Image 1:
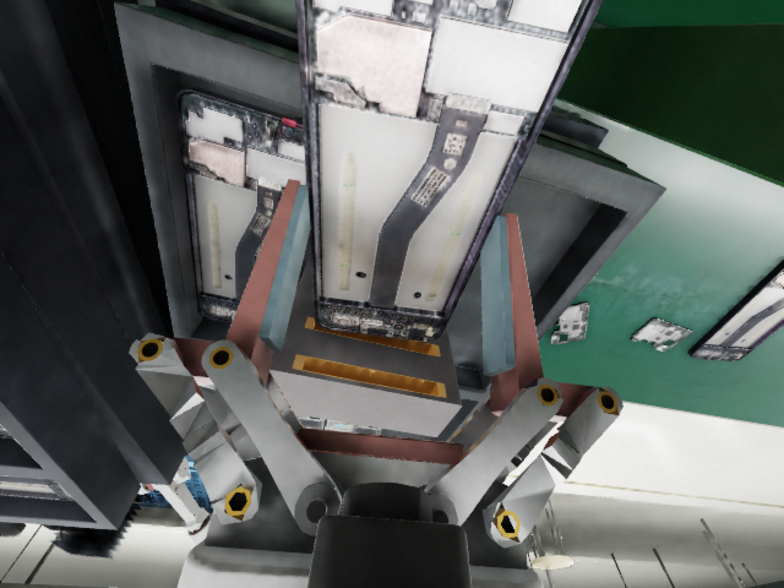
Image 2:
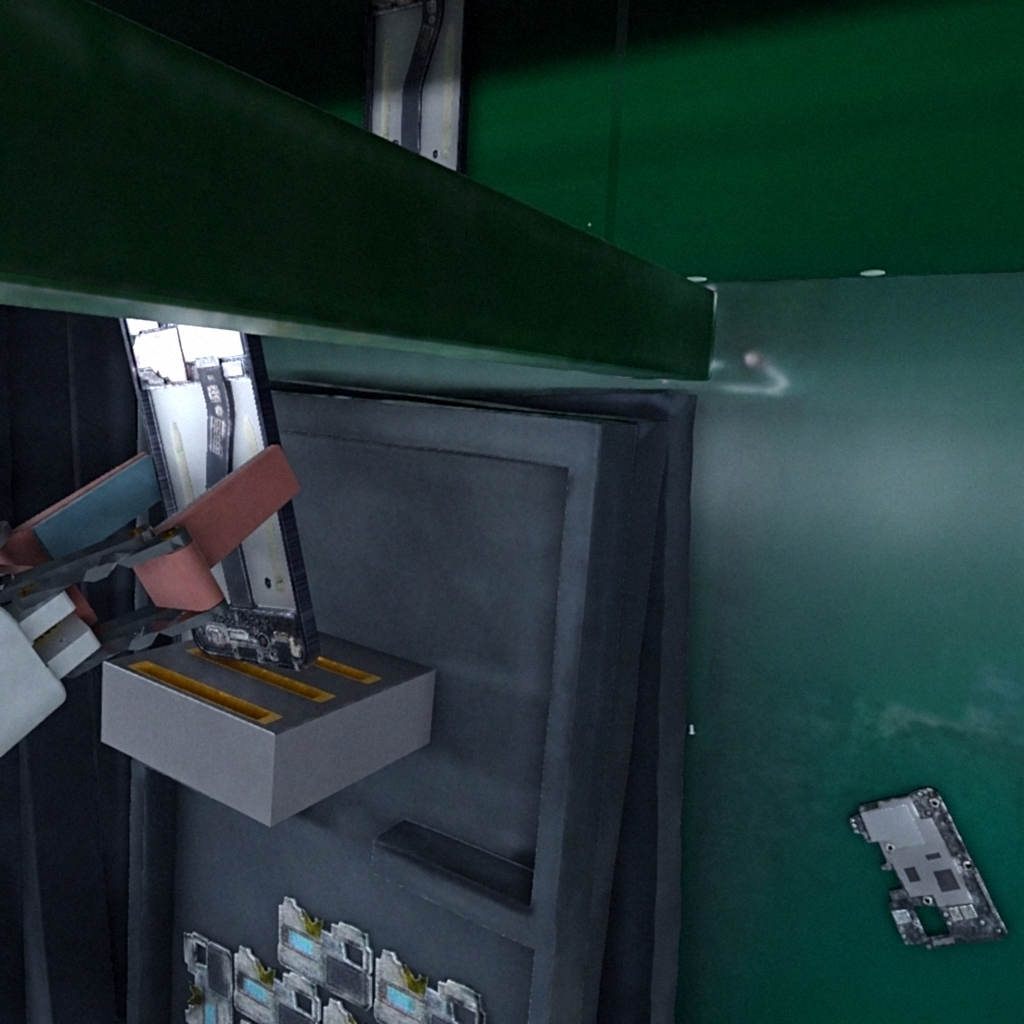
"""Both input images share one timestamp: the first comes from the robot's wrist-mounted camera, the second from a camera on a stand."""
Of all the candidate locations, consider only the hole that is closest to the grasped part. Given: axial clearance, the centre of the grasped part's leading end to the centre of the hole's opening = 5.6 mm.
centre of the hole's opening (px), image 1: (375, 337)
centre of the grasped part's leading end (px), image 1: (378, 331)
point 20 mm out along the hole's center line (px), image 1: (384, 314)
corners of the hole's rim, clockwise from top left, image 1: (315, 318), (432, 344), (433, 355), (312, 329)
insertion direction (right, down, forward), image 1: [-0.30, 0.74, 0.60]
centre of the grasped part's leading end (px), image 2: (257, 660)
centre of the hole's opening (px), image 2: (256, 672)
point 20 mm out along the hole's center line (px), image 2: (258, 629)
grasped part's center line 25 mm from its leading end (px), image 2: (246, 607)
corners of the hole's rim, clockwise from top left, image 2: (191, 653), (207, 648), (327, 693), (312, 699)
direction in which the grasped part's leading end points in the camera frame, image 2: [0.13, 0.97, 0.22]
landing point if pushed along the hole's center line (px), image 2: (256, 672)
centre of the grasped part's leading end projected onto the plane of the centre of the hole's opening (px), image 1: (375, 337)

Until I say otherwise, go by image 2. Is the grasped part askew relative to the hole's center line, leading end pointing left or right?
right
